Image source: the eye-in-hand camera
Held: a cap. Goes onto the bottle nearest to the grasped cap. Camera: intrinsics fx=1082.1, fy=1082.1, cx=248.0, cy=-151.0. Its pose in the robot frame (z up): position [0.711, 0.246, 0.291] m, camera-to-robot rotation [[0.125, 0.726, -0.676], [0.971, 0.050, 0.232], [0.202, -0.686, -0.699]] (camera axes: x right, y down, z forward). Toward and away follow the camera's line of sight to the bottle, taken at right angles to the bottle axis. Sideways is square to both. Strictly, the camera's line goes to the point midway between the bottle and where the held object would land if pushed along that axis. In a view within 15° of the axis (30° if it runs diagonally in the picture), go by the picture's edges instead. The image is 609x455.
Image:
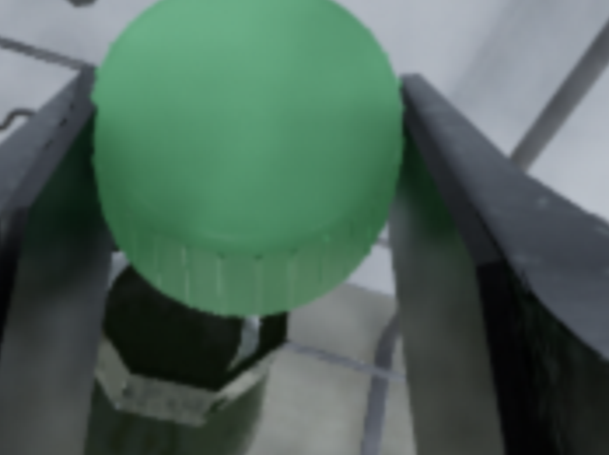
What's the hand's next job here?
Tilt the cap's top 11° to the right and 4° further from the camera, pivoting on its leading end. Move the cap 2 mm nearer to the camera. Then guide it straight on.
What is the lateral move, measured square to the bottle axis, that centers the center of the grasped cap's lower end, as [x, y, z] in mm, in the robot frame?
[1.7, -2.0, 0.0]
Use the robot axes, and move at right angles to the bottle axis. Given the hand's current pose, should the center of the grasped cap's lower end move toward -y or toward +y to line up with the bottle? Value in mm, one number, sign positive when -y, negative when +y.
2
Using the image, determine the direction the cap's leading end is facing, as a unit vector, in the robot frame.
[0.02, 0.20, -0.98]
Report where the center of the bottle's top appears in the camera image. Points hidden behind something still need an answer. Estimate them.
(193, 277)
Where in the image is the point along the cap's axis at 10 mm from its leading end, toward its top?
(246, 130)
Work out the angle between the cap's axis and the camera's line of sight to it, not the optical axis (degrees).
28
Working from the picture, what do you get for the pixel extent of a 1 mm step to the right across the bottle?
7.1
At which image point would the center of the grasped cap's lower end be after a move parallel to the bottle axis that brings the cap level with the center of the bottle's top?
(206, 265)
